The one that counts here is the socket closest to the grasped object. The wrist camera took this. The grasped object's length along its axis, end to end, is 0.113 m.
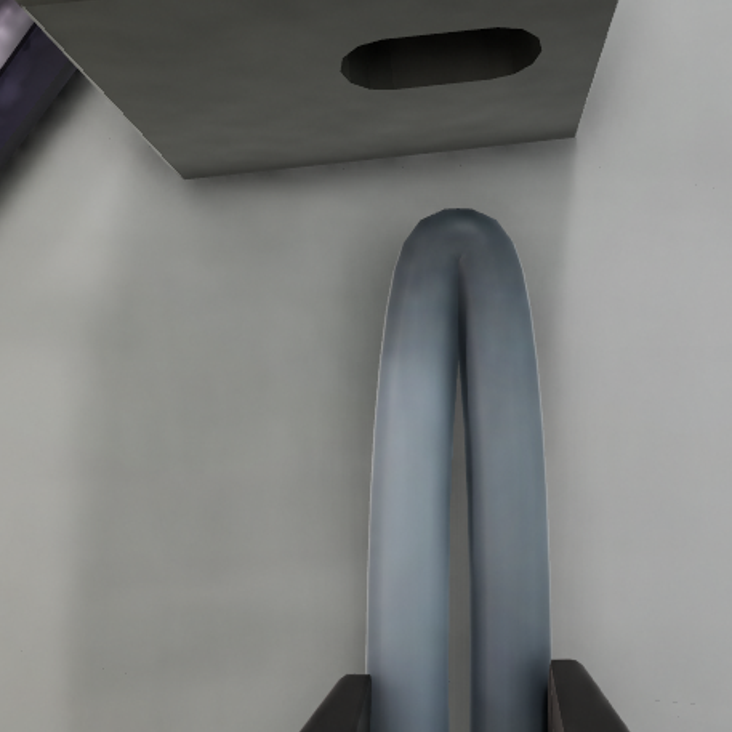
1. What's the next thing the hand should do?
Swing the grasped object's rear end 6° right and 3° farther from the camera, pivoting on its leading end. Then guide it straight in.

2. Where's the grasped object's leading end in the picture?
[458, 210]

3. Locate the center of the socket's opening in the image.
[441, 60]

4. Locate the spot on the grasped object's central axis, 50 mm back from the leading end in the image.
[458, 652]

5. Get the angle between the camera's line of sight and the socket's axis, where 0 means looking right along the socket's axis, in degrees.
67°

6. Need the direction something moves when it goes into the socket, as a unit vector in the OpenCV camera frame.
[-0.11, -0.98, 0.16]

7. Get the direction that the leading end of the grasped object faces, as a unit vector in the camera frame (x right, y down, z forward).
[0.00, -0.98, 0.20]

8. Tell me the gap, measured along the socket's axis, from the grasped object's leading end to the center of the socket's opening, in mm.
19 mm

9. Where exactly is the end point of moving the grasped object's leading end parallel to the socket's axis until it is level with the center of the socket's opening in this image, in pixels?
[441, 62]

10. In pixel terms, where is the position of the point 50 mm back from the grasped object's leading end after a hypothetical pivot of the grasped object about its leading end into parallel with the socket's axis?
[508, 646]

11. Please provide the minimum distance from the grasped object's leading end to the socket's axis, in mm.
1 mm

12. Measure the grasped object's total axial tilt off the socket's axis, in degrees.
7°
